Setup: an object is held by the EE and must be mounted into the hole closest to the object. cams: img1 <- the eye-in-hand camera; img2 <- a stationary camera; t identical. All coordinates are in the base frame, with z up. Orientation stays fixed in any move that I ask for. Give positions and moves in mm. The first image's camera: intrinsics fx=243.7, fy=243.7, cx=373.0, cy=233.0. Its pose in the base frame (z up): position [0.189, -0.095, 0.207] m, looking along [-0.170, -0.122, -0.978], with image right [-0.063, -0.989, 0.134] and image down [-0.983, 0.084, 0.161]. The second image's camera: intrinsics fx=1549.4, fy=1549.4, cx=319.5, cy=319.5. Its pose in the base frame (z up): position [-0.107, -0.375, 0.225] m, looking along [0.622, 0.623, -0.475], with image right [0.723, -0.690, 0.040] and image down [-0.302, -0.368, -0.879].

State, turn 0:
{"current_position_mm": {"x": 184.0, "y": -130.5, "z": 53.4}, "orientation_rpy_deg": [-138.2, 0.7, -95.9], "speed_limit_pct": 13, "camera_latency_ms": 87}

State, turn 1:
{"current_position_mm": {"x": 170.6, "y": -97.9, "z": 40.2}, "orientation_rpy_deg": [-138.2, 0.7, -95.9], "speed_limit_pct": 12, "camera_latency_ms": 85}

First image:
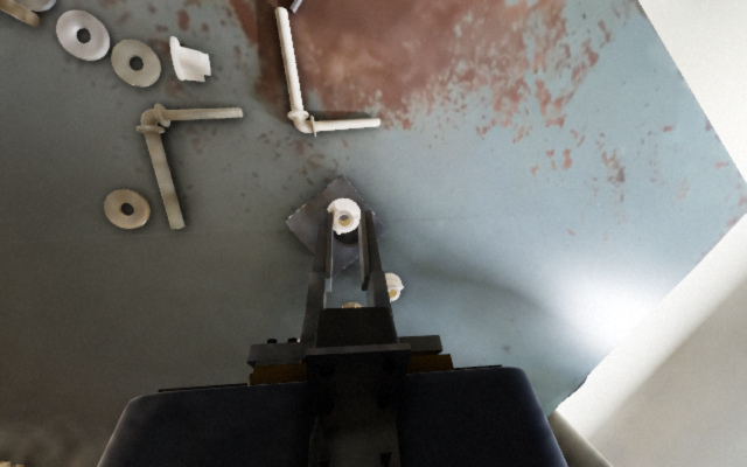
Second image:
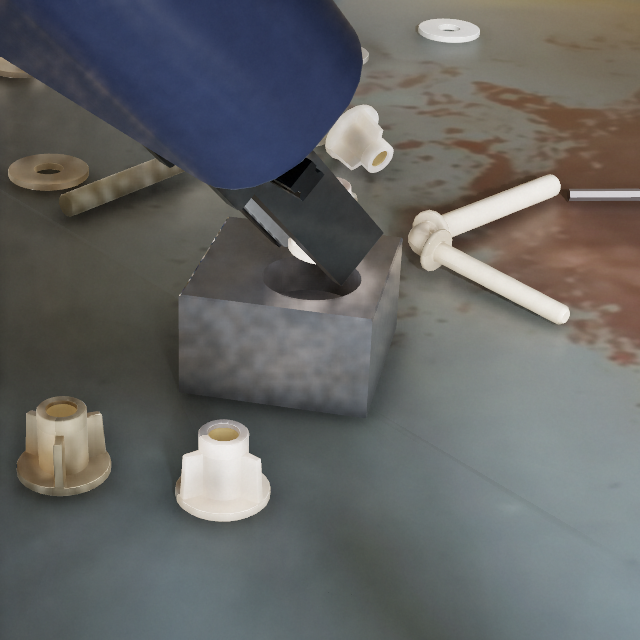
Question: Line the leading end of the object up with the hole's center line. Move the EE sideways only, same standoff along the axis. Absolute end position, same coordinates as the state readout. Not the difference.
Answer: {"x": 160.1, "y": -101.6, "z": 40.2}

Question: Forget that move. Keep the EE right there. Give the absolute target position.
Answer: {"x": 170.6, "y": -97.9, "z": 40.2}

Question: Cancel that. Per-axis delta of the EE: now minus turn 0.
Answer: {"x": -13.4, "y": 32.6, "z": -13.2}
